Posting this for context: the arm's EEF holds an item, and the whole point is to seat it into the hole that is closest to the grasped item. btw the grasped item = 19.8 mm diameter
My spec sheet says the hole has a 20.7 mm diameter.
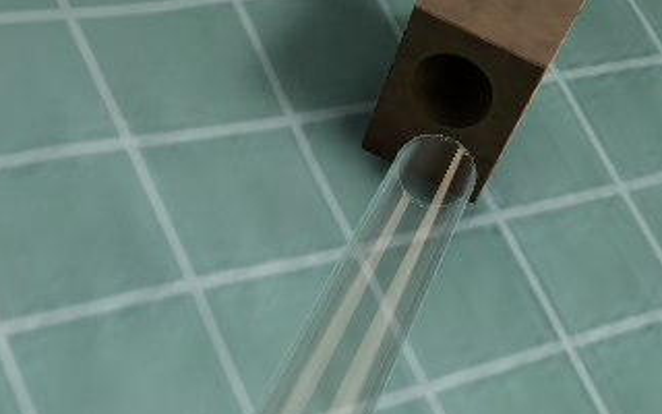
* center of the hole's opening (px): (450, 91)
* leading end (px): (435, 171)
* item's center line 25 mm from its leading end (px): (409, 223)
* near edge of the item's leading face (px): (454, 139)
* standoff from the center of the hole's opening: 14.4 mm
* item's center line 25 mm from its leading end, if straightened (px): (395, 238)
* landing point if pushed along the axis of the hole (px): (456, 136)
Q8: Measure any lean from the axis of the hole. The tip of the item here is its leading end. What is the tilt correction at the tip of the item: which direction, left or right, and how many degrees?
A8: Right, 2°
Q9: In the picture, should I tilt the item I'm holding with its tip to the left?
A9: No
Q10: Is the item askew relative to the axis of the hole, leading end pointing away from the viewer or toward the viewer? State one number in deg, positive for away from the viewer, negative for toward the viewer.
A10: 13
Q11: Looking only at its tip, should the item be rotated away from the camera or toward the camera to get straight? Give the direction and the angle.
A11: Toward the camera, 13°
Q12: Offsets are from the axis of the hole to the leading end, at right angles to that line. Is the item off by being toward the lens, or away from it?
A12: Away from the lens, 10.9 mm.
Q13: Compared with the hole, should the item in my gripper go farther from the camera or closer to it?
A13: It should go closer to the camera.
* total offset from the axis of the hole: 12.7 mm
